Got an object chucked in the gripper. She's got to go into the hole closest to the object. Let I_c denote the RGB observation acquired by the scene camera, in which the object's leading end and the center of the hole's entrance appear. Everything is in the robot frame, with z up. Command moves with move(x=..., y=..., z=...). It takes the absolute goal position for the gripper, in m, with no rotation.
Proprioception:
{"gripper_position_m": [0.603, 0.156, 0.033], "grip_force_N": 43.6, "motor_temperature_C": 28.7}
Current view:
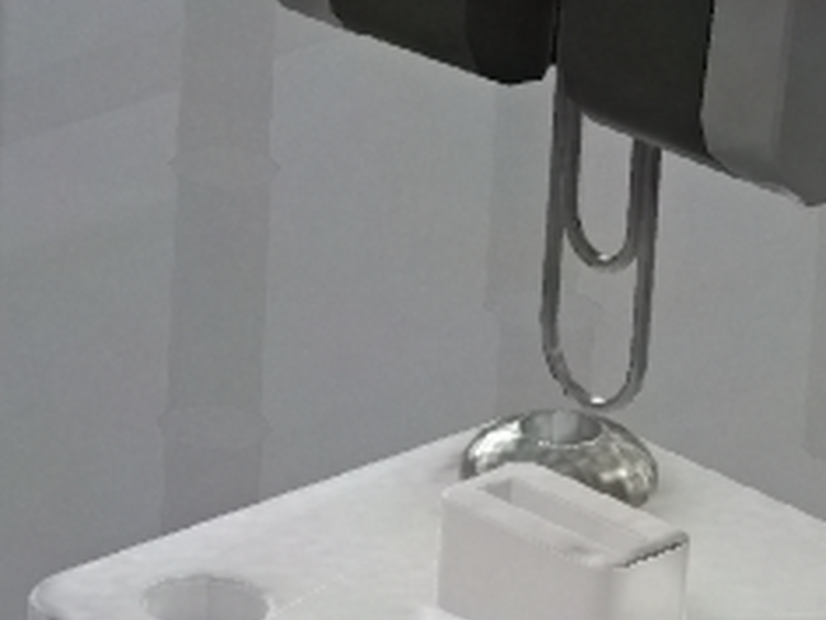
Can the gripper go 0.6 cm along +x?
move(x=0.609, y=0.156, z=0.033)
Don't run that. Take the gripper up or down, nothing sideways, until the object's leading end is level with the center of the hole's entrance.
move(x=0.603, y=0.156, z=0.027)
